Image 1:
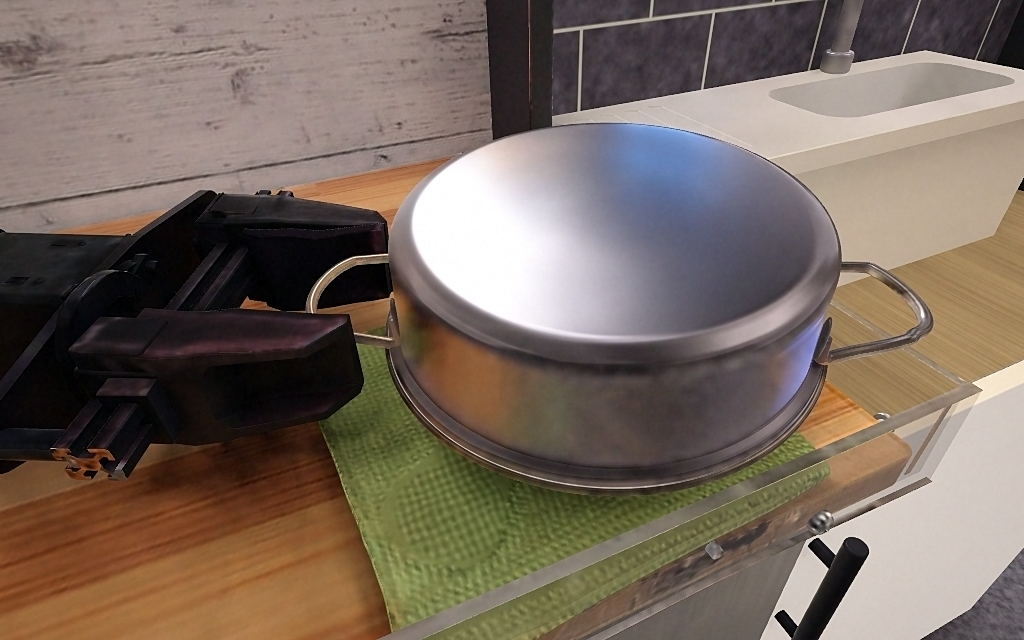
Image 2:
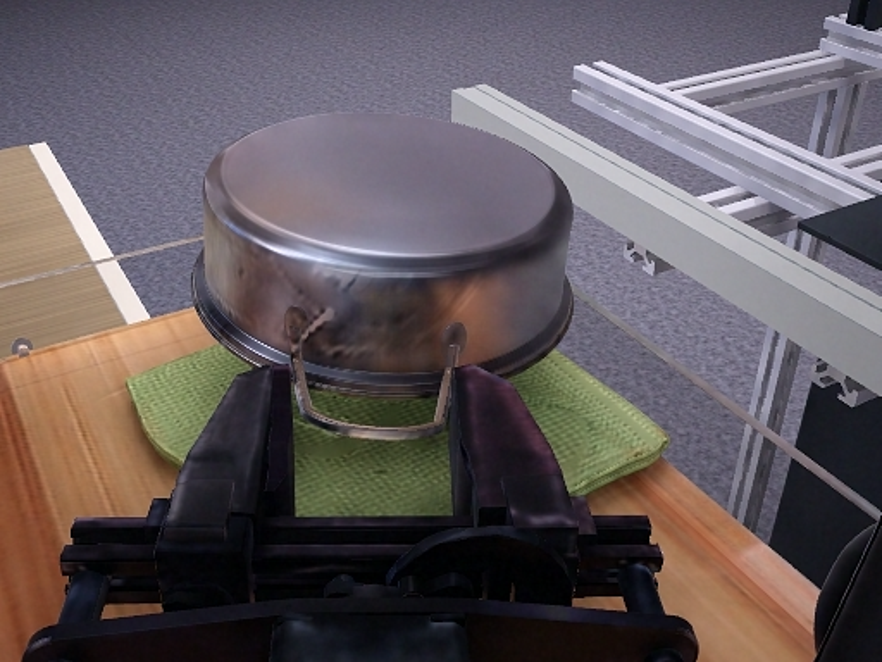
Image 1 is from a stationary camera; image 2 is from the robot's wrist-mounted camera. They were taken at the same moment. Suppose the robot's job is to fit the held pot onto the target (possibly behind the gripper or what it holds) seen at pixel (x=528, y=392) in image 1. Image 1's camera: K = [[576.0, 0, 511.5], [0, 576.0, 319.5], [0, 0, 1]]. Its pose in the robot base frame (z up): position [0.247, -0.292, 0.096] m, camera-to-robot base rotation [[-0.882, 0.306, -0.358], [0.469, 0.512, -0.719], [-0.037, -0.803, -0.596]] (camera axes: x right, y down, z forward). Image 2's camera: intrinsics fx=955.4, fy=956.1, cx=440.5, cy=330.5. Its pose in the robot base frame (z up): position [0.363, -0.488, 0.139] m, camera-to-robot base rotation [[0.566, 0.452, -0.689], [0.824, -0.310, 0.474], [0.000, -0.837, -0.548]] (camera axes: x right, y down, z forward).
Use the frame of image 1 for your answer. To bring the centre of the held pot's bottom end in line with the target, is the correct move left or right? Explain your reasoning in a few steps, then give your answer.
Lower end at (595, 314), target at (528, 392)
Gap along the axis ≈ 26.2 mm
Pushed straight on, it lands at (590, 394)
Its miss has a component of 62.9 px right
Scale that way ≈ 3.79 px/mm
Offset = 62.9 / 3.79 = 16.6 mm
Answer: Left
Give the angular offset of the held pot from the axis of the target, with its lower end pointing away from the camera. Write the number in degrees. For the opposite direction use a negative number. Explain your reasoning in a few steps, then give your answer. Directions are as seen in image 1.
If it were straight, the held pot would be seen about 54° from end-on
It's seen about 49° from end-on
Its rear end leans 54 - 49 = 5° toward the camera, so its lower end points away from the camera
Answer: 5
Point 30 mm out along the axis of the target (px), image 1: (525, 299)
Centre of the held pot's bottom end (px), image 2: (383, 281)
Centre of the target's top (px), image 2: (385, 402)
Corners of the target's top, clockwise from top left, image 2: (110, 375), (445, 262), (685, 432), (286, 636)
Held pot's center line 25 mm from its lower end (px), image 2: (389, 192)
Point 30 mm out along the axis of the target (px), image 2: (381, 303)
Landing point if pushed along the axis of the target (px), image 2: (386, 365)
